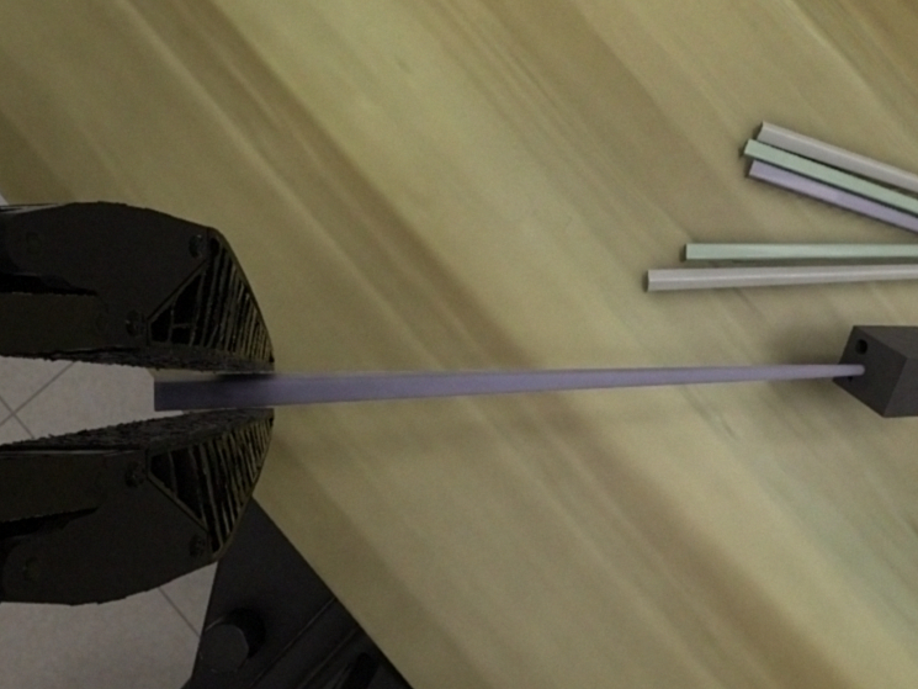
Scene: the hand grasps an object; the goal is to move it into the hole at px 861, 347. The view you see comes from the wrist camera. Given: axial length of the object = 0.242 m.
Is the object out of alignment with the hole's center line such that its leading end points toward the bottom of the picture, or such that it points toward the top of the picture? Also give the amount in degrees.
1° up
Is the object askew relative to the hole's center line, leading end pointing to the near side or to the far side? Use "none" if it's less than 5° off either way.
none
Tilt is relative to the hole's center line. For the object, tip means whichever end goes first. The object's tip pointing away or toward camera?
away
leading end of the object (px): (861, 369)
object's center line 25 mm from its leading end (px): (813, 371)
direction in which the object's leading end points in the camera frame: [0.90, -0.01, 0.44]
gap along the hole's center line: 0 mm
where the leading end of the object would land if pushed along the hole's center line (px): (861, 369)
